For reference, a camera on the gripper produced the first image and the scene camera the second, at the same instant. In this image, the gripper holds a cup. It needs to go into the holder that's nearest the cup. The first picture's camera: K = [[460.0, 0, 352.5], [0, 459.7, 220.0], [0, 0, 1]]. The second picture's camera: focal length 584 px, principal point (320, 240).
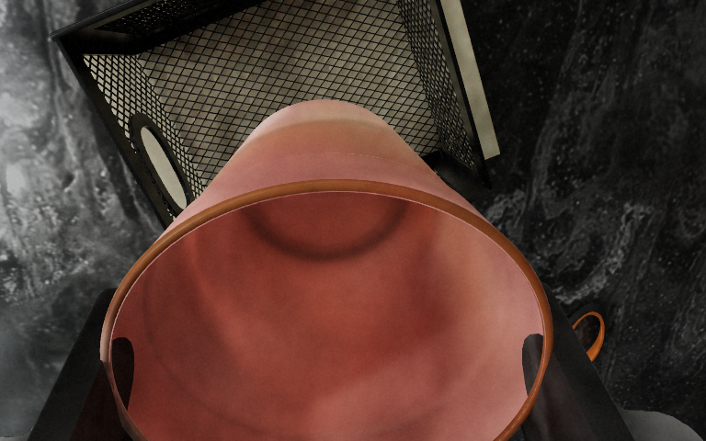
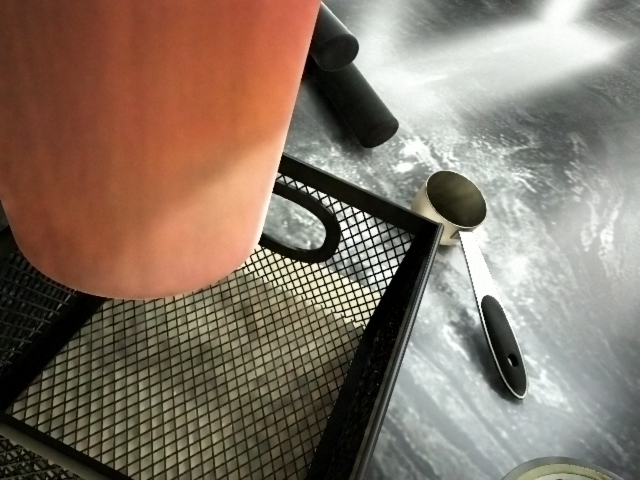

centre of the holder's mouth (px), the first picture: (294, 121)
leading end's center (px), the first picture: (324, 185)
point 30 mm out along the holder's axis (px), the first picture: (290, 136)
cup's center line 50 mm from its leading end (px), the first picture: (328, 273)
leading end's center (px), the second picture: (144, 223)
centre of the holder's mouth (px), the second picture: (224, 270)
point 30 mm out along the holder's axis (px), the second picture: (245, 179)
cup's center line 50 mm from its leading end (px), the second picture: (139, 16)
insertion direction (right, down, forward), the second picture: [-0.26, 0.68, 0.68]
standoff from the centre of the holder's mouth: 5 mm
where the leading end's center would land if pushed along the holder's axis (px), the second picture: (143, 237)
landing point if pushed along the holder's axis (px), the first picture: (324, 181)
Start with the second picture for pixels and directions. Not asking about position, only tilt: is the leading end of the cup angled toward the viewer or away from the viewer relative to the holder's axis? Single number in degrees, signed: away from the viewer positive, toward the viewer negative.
-7
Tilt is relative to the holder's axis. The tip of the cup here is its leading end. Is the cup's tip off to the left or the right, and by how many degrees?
The right, 5°
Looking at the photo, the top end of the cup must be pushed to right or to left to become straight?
right
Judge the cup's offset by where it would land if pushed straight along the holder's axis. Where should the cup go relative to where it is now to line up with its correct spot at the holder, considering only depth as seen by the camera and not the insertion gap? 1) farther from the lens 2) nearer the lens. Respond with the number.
2
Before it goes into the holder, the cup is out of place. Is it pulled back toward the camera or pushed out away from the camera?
Pushed out
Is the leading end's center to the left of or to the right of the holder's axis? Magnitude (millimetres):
left, 21 mm
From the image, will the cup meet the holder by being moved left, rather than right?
No
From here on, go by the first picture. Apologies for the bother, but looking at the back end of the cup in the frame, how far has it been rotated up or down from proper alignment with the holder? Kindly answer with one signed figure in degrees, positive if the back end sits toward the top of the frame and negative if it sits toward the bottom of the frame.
-9°
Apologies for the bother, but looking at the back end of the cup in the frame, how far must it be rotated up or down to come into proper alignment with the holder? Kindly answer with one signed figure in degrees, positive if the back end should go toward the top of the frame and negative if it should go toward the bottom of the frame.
+9°
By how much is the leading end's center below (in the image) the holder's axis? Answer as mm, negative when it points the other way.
20
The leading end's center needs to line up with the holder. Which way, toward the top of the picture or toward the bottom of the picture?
up
